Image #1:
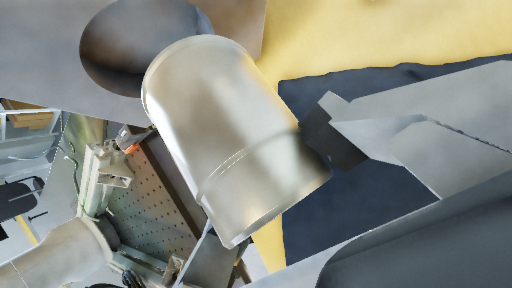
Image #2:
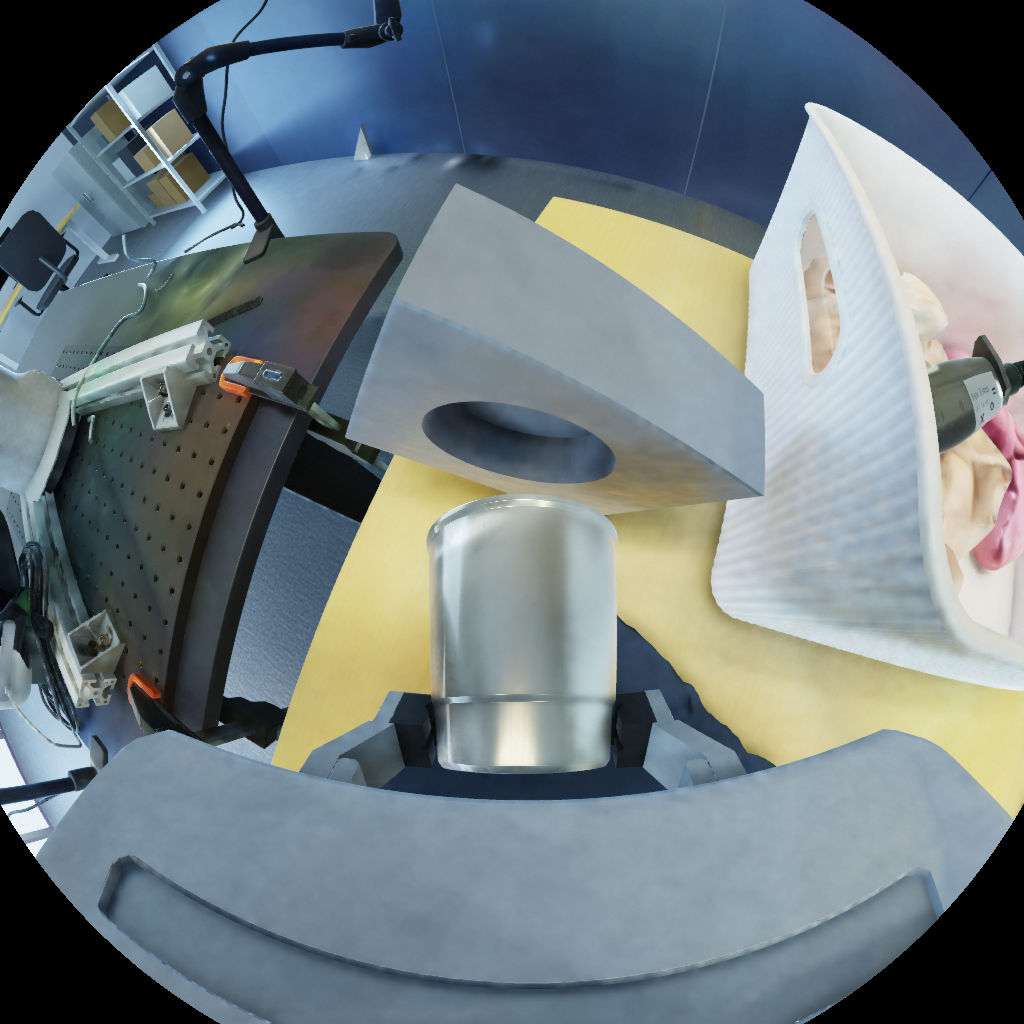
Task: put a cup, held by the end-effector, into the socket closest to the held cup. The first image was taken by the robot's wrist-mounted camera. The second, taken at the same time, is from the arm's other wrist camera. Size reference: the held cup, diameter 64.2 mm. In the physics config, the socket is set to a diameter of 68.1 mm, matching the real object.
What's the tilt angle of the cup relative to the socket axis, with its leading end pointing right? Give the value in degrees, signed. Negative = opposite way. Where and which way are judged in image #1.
2

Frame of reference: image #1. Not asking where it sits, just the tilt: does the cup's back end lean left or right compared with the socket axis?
Left

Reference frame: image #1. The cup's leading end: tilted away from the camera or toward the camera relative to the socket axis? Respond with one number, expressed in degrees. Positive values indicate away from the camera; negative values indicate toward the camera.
25

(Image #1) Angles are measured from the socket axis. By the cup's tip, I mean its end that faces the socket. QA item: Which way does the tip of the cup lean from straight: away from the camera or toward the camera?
The tip leans 25° away from the camera.

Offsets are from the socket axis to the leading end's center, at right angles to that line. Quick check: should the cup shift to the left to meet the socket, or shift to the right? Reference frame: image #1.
It should shift to the left.
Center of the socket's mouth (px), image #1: (163, 60)
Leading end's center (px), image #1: (209, 97)
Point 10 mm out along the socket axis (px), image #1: (173, 75)
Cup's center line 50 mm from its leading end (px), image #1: (254, 166)
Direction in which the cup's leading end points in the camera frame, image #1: [-0.53, -0.74, 0.42]
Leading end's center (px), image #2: (522, 547)
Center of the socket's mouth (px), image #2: (517, 450)
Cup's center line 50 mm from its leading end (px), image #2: (523, 698)
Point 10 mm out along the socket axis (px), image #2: (511, 477)
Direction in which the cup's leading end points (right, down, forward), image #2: [0.00, -0.84, 0.55]
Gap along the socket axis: 32.1 mm
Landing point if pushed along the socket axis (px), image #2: (540, 459)
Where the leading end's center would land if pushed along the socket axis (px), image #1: (178, 51)

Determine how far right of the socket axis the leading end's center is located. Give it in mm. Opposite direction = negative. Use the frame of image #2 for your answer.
8.8

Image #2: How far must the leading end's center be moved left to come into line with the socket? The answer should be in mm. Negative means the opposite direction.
8.8
